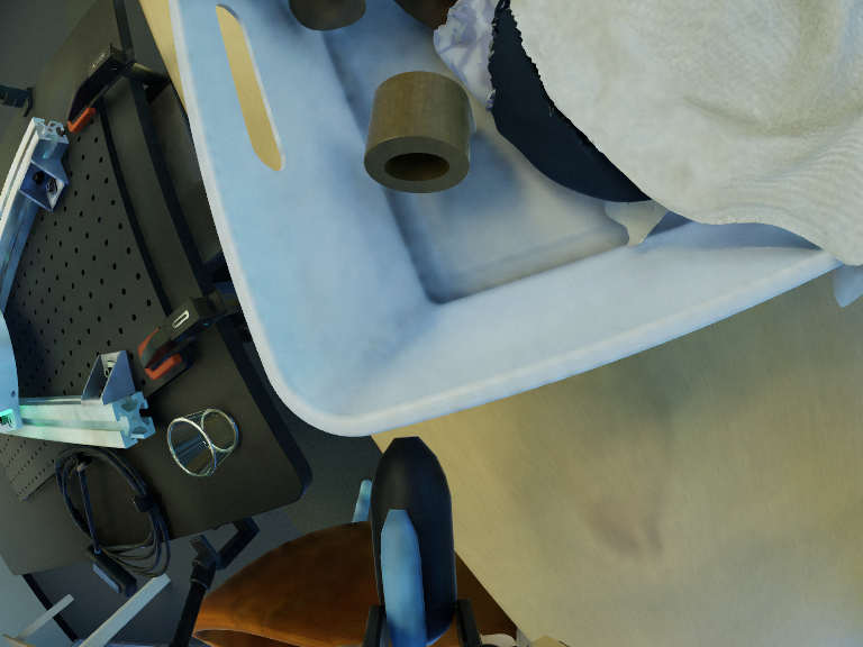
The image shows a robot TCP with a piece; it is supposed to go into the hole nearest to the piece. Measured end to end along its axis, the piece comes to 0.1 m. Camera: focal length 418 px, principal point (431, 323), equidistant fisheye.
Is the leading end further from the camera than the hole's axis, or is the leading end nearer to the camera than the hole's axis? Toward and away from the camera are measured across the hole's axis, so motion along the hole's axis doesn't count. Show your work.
Leading end at (406, 436), hole at (416, 167)
Gap along the axis ≈ 125.0 mm
Pushed straight in, it lands at (420, 164)
Its miss has a component of 3.4 px nearer to the camera
Scale that way ≈ 1.13 px/mm
Offset = 3.4 / 1.13 = 3.0 mm
=> nearer
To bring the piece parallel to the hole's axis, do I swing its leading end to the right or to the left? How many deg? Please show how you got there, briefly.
Leading end at (406, 436)
50 mm back along its center line: (414, 554)
If it were straight, that would be at (402, 554)
The difference has a component of 12.0 px to the right
At about 2.44 px/mm, that's 12.0 / 2.44 = 4.9 mm
Its tail end leans asin(4.9 / 50) = 6° that way, so its leading end points to the left
=> 6 degrees right
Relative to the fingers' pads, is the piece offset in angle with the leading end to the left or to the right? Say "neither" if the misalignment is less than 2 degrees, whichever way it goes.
neither
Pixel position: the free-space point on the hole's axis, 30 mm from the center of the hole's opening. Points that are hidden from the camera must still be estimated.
(413, 221)
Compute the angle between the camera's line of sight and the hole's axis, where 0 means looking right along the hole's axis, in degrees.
56
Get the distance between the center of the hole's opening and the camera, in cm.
20.8 cm
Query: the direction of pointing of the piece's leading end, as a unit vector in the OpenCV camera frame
[-0.06, -0.98, 0.21]
